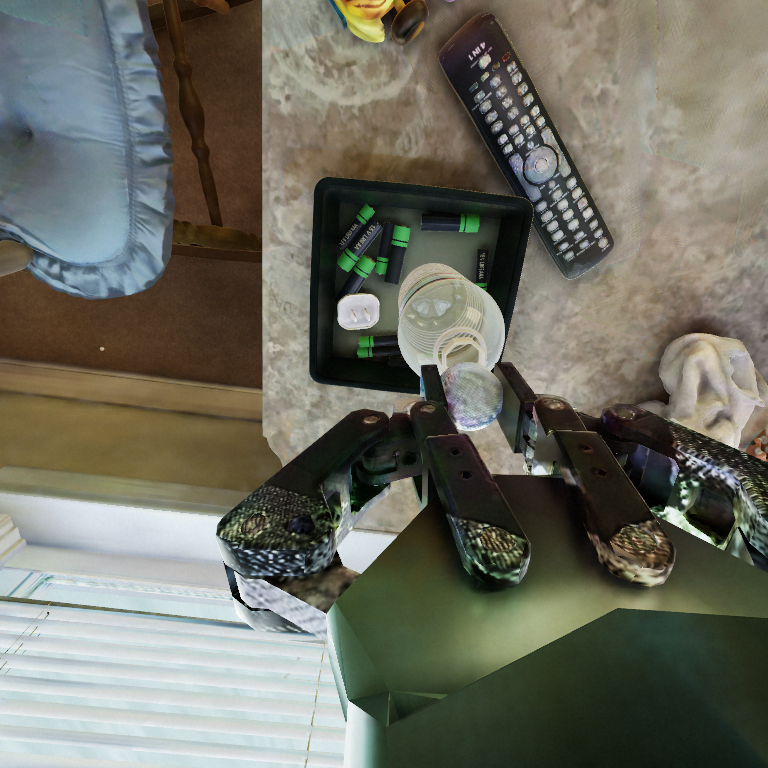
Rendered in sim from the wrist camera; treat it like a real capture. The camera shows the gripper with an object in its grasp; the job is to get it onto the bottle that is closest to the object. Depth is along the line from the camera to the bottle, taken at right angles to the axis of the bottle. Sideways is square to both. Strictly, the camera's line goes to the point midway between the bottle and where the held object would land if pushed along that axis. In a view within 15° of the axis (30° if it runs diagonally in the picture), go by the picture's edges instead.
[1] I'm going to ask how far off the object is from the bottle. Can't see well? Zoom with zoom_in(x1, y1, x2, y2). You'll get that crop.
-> zoom_in(390, 300, 540, 450)
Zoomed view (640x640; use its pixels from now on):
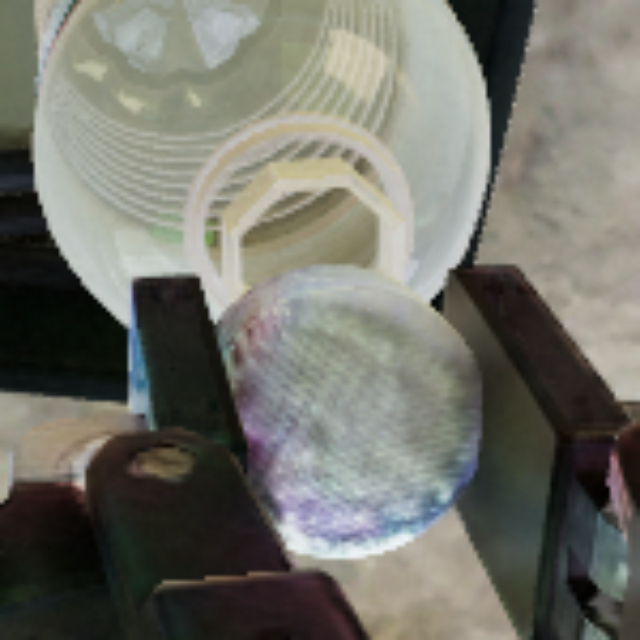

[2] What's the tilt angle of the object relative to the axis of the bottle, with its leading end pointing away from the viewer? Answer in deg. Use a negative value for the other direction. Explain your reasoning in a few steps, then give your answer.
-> Leading end at (324, 399)
10 mm back along its center line: (345, 426)
If it were straight, that would be at (342, 442)
The difference has a component of 13.3 px toward the viewer
At about 9.78 px/mm, that's 13.3 / 9.78 = 1.4 mm
Its back end leans asin(1.4 / 10) = 8° that way, so its leading end points away from the viewer
Answer: 8

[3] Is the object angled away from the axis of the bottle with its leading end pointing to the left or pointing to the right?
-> left

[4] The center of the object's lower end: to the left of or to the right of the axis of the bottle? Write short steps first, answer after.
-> Leading end at (324, 399), bottle at (315, 261)
Gap along the axis ≈ 32.9 mm
Pushed straight on, it lands at (277, 286)
Its miss has a component of 44.7 px to the left
Scale that way ≈ 8.79 px/mm
Offset = 44.7 / 8.79 = 5.1 mm
Answer: left

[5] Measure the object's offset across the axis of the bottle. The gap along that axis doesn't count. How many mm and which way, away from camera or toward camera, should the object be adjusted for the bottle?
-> 0.8 mm toward the camera.

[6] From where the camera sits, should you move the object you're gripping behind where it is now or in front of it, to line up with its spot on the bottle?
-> In front

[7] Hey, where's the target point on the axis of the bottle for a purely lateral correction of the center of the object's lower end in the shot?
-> (370, 370)
